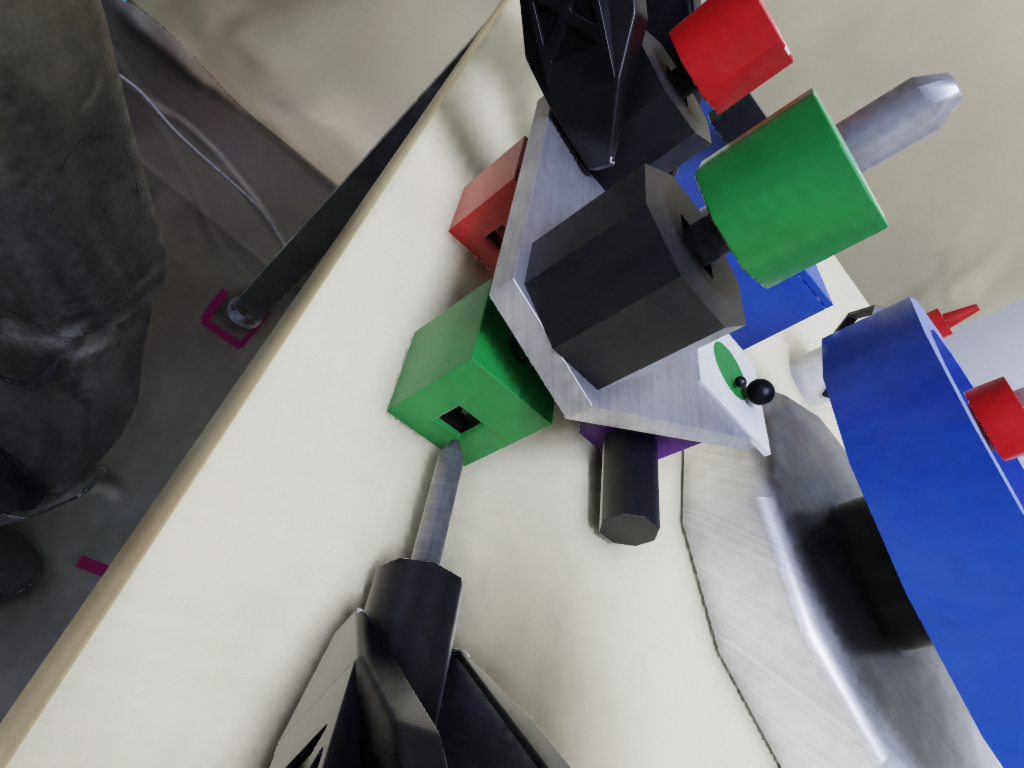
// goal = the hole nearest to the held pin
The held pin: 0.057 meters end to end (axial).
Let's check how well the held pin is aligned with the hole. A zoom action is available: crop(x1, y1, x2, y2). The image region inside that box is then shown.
crop(330, 400, 540, 610)
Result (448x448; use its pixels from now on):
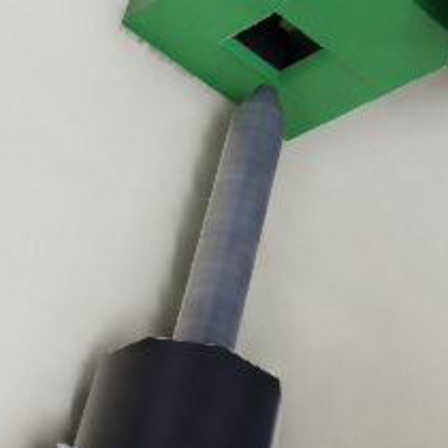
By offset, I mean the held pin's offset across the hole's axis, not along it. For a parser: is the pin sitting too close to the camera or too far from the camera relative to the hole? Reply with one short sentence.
It is too far from the camera.
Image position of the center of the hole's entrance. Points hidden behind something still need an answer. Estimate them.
x=276, y=47
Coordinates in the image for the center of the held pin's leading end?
x=267, y=88
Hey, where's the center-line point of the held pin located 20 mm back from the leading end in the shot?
x=220, y=277
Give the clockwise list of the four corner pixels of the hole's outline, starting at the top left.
x=229, y=42, x=274, y=15, x=323, y=52, x=278, y=77
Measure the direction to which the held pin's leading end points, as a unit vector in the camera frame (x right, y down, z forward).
[0.13, -0.72, 0.68]
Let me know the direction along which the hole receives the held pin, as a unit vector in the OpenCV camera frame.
[0.14, -0.71, 0.69]
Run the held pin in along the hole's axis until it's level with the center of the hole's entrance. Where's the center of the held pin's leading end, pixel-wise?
x=273, y=66
